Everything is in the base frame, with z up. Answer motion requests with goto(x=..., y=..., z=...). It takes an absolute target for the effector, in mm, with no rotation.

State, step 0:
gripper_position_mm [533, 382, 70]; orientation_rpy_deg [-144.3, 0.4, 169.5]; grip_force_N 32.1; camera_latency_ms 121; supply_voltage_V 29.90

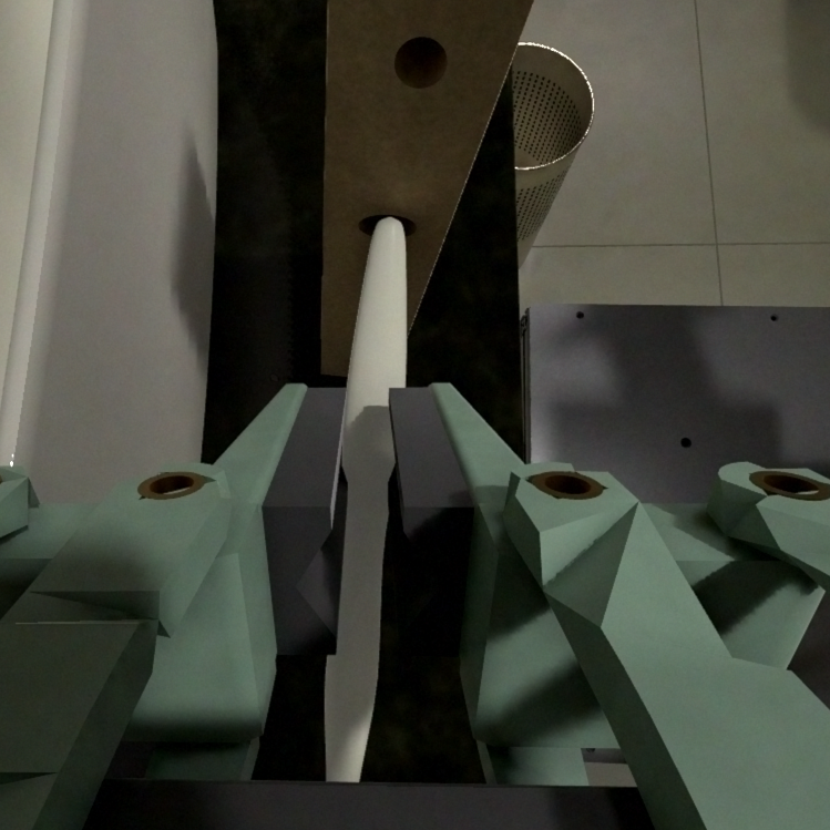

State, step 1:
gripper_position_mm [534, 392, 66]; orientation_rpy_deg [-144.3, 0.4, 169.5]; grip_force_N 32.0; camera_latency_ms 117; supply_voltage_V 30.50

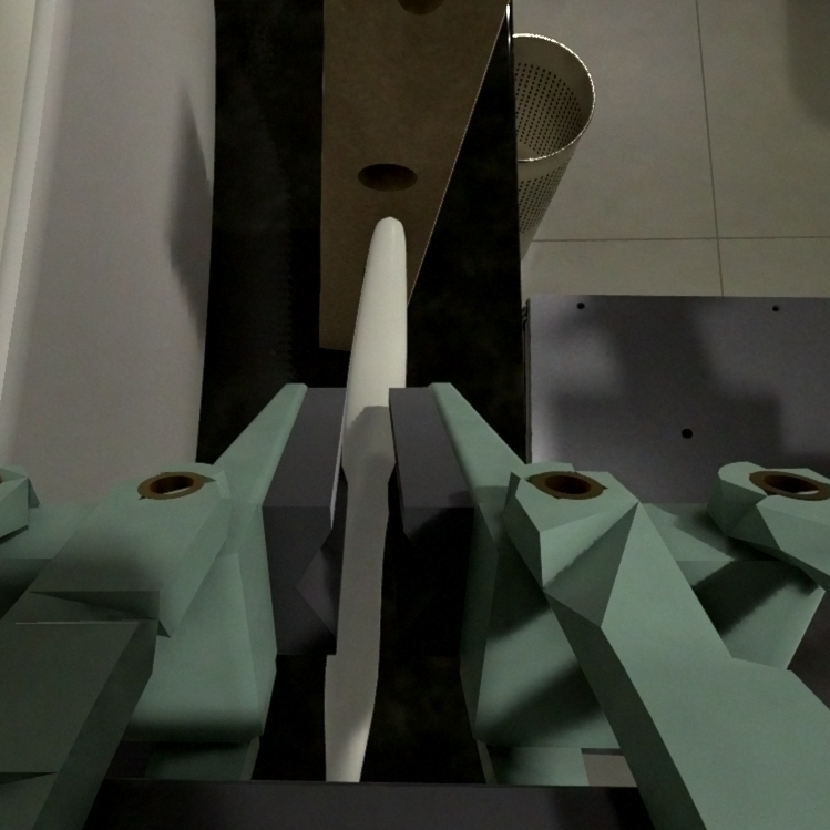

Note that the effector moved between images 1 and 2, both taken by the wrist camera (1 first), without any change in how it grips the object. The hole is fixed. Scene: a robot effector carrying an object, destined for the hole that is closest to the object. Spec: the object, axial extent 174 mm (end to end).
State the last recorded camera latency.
117 ms
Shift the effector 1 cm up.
goto(x=534, y=392, z=76)
